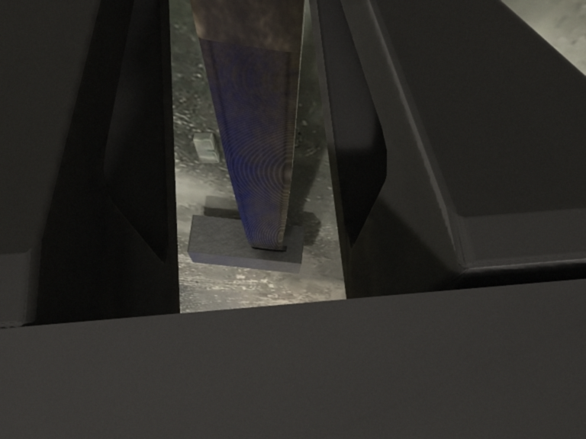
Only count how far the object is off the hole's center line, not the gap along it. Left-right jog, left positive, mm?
-1.9 mm
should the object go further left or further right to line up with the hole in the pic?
further right
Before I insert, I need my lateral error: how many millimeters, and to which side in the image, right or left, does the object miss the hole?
1.9 mm, left
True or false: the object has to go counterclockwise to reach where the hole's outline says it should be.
True.
